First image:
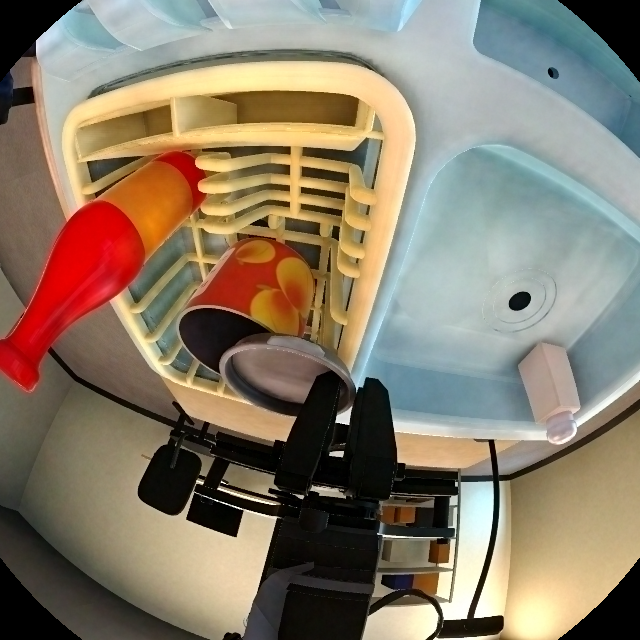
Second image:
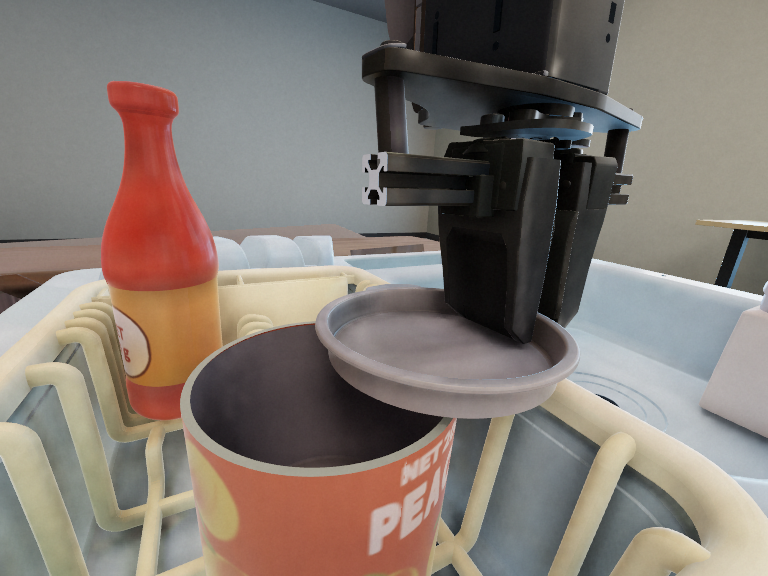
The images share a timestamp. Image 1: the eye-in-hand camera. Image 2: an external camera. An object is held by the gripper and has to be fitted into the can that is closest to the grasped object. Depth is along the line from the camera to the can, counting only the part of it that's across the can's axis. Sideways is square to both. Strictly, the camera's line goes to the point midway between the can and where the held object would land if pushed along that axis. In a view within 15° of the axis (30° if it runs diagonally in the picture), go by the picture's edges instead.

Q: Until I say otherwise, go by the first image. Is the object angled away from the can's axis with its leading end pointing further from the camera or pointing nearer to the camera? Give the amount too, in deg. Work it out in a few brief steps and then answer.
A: Leading end at (289, 373)
10 mm back along its center line: (284, 391)
If it were straight, that would be at (284, 391)
The difference has a component of 0.3 px nearer to the camera
At about 0.97 px/mm, that's 0.3 / 0.97 = 0.3 mm
Its tail end leans asin(0.3 / 10) = 2° that way, so its leading end points further from the camera
So: 2 degrees further
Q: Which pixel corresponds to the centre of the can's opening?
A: (232, 351)
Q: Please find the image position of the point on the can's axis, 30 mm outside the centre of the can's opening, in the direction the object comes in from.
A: (210, 405)
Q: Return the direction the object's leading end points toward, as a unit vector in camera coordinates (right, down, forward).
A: [0.16, -0.71, 0.69]
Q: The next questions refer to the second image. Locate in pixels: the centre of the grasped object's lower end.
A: (437, 349)
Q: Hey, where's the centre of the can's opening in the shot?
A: (329, 371)
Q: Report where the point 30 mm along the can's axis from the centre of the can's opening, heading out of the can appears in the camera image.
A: (330, 250)
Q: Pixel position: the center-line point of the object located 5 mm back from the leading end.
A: (439, 332)
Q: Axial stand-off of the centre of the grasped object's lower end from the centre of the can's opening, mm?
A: 2.4 mm
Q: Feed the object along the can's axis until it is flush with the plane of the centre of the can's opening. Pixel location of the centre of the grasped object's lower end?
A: (436, 357)
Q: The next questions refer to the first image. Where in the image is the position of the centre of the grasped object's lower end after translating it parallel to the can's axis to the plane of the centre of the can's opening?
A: (290, 369)
